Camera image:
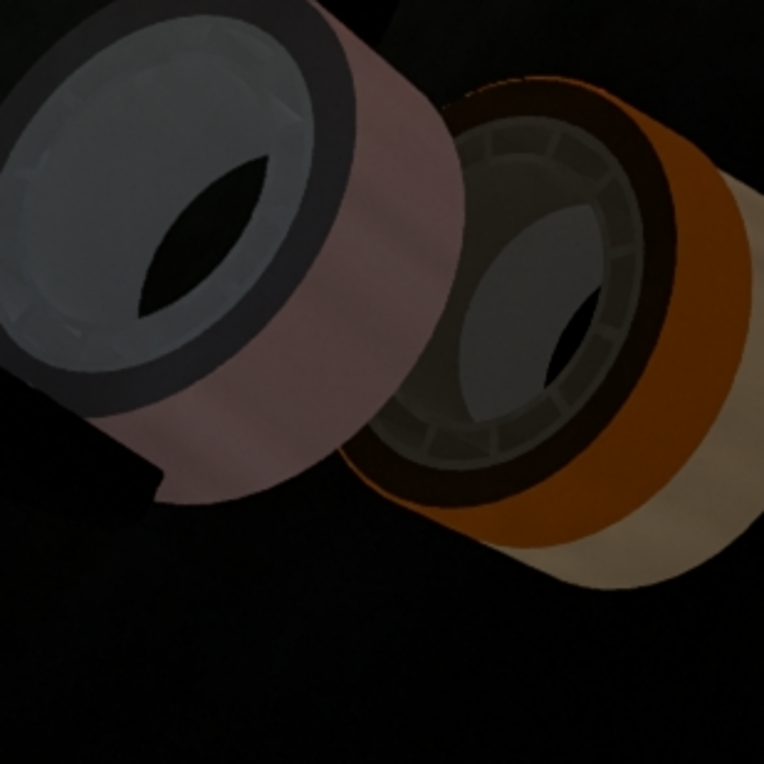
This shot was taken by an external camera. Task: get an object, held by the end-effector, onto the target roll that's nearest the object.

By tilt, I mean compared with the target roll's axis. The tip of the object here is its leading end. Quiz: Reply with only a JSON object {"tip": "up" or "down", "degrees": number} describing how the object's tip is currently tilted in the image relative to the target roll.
{"tip": "down", "degrees": 8}
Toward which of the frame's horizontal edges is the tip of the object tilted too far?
Toward the bottom edge
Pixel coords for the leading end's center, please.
(256, 278)
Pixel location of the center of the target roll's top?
(490, 291)
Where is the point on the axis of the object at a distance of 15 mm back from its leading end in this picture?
(160, 202)
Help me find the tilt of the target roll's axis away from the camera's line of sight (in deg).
42°
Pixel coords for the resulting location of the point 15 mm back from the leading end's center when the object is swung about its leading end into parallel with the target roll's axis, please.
(148, 224)
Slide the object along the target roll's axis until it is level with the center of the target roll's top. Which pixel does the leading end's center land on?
(451, 377)
